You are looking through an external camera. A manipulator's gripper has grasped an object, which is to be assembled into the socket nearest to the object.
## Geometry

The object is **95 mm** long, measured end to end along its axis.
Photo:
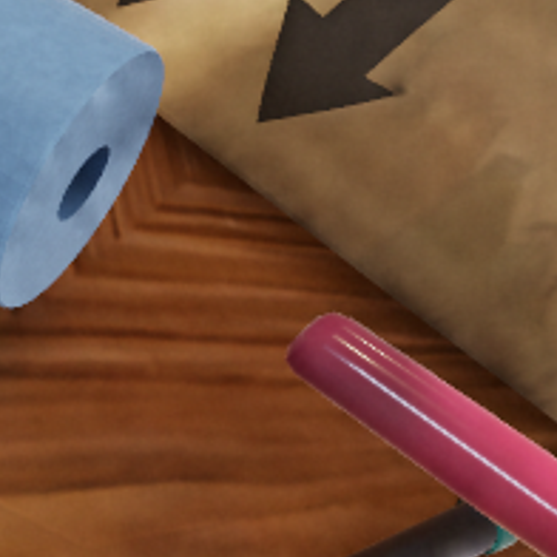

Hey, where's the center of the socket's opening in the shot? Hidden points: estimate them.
(84, 183)

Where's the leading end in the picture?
(298, 332)

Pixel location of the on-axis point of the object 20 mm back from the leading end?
(443, 435)

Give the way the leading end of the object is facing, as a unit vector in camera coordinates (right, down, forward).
[-0.80, -0.59, 0.12]

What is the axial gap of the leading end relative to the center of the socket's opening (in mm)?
30.5 mm

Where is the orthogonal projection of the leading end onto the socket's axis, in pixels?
(305, 319)

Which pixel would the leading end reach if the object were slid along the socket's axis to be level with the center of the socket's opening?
(79, 197)

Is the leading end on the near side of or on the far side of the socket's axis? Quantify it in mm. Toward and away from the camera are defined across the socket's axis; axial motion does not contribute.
Far side, 1.6 mm

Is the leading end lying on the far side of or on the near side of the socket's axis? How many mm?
Far side, 1.6 mm

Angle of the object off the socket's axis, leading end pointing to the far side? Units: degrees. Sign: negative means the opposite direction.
-3

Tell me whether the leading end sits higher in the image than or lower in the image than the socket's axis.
Lower

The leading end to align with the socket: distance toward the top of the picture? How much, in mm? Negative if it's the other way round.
1.7

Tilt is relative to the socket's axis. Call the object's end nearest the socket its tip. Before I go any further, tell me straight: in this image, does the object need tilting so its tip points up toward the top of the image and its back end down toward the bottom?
No

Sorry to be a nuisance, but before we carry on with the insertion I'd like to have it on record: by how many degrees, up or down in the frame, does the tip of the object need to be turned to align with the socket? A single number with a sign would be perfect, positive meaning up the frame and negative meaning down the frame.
-4°
